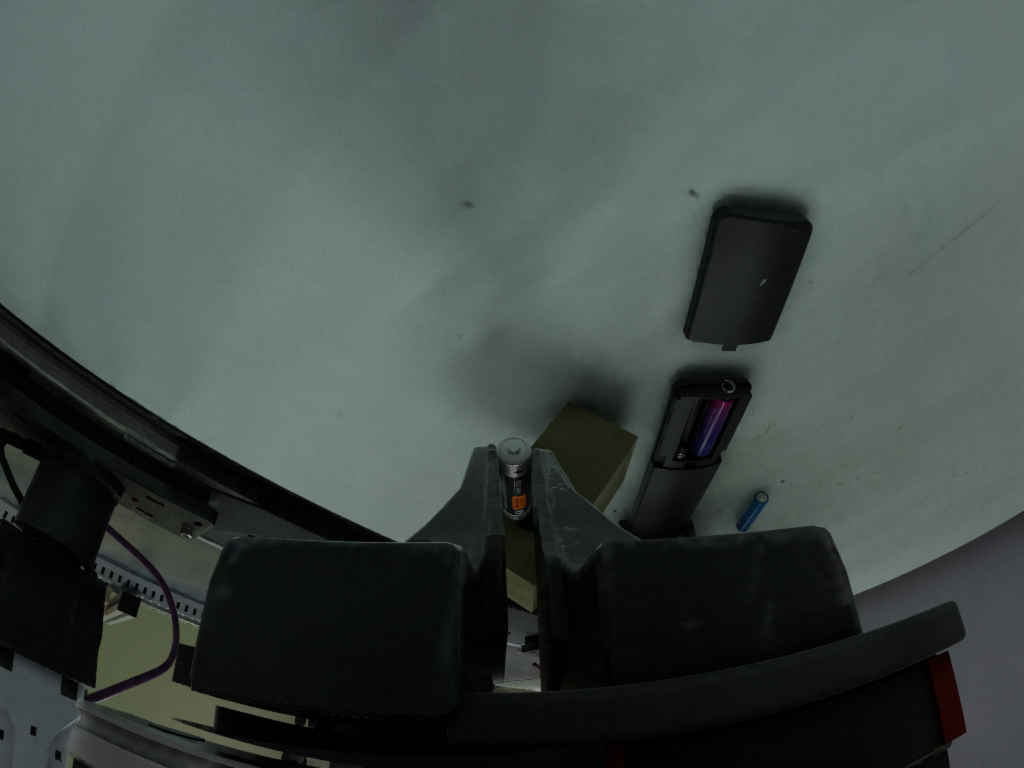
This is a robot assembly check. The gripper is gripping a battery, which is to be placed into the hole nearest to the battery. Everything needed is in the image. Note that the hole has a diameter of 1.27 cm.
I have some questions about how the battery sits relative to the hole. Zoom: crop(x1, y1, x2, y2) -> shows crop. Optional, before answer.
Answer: crop(470, 430, 580, 540)
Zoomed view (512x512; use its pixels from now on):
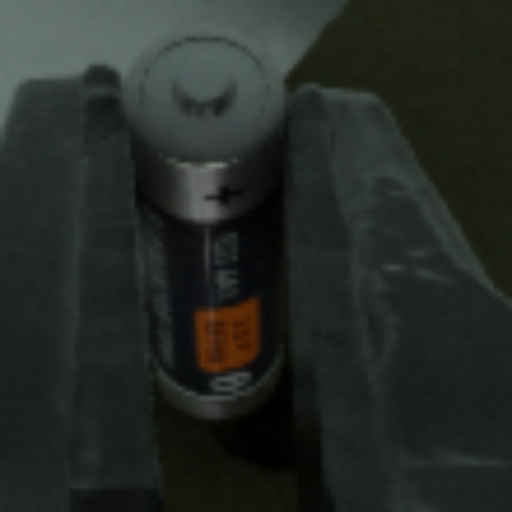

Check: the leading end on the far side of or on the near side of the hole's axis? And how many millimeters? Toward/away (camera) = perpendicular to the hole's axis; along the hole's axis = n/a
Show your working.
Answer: Leading end at [217, 363], hole at [280, 399]
Gap along the axis ≈ 6.9 mm
Pushed straight in, it lands at [218, 402]
Its miss has a component of 3.4 px to the near side
Scale that way ≈ 11.03 px/mm
Offset = 3.4 / 11.03 = 0.3 mm
=> 0.3 mm to the near side

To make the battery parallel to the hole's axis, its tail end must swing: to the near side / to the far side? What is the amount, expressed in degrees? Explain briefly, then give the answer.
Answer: If it were straight, the battery would be seen about 27° from end-on
It's seen about 23° from end-on
Its tail end leans 27 - 23 = 4° to the near side, so its leading end points to the far side
=> 4 degrees to the far side
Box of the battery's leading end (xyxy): [152, 304, 282, 422]
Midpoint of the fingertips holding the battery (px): [204, 75]
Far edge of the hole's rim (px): [280, 330]
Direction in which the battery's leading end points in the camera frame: [0.03, 0.61, 0.79]
